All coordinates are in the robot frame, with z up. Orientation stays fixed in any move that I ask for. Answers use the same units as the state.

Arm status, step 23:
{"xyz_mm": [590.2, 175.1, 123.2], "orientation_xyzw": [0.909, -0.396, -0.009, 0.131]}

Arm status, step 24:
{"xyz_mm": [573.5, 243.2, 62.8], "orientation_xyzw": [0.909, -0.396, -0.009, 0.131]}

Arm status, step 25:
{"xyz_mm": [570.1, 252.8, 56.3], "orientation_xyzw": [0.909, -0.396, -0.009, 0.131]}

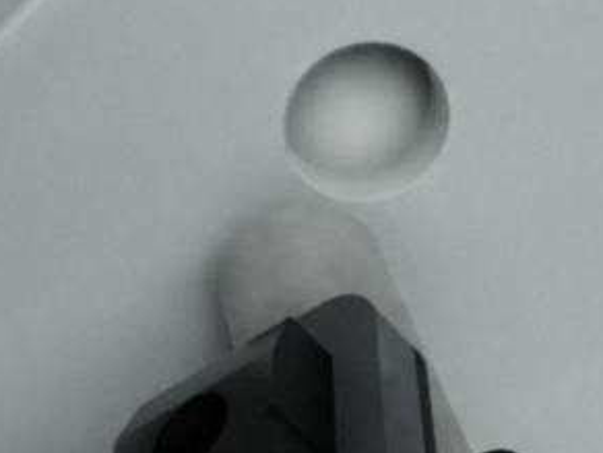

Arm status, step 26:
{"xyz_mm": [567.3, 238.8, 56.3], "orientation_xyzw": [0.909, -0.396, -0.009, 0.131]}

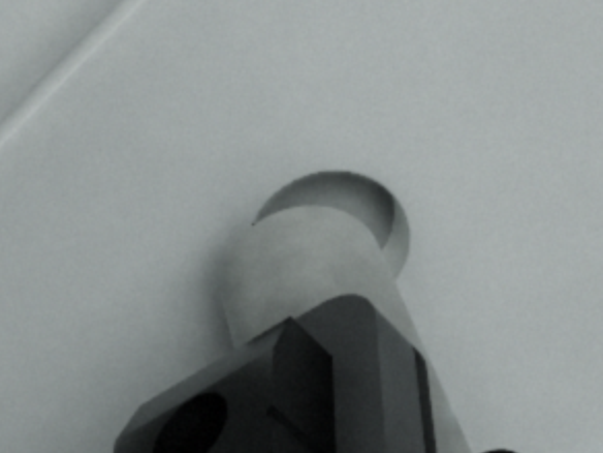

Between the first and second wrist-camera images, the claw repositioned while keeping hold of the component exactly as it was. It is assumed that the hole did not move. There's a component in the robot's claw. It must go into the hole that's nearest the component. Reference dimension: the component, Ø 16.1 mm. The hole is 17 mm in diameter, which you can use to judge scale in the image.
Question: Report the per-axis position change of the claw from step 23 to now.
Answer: [-22.9, 63.7, -66.9]
